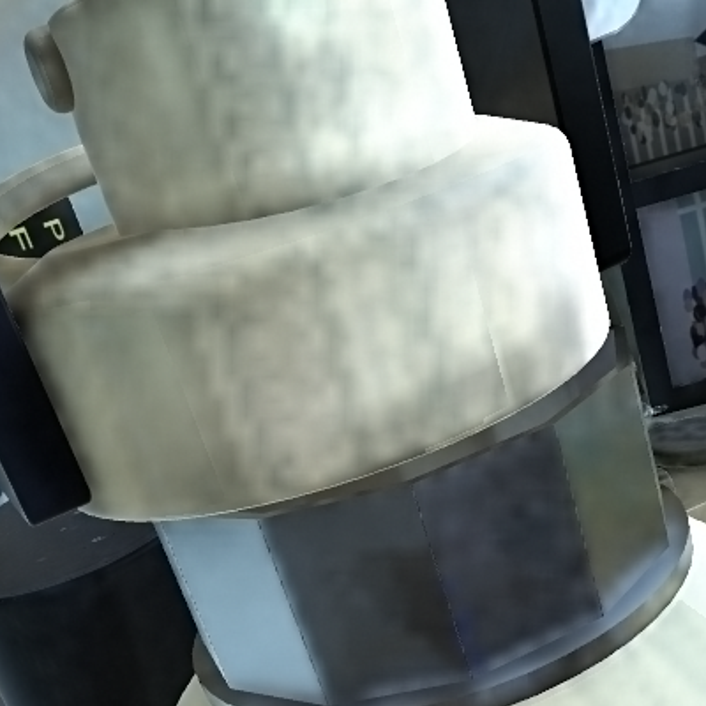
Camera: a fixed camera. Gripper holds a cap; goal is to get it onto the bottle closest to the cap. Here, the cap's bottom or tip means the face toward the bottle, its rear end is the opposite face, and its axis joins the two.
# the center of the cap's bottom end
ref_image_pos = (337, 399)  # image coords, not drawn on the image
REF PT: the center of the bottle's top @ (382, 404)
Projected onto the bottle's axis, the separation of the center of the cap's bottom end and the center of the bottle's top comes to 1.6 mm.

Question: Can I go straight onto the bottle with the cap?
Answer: Not yet. Move the cap 5 mm right and 3 mm towards the camera. Then guide it straight on.
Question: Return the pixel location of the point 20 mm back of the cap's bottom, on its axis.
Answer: (285, 243)
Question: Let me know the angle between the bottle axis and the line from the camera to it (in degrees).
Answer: 74.3
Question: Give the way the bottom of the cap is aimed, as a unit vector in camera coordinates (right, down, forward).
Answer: [0.28, 0.88, 0.39]
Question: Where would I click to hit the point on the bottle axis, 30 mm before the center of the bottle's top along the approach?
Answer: (305, 160)
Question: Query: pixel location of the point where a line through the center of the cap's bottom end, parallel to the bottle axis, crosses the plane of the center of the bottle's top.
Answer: (341, 410)
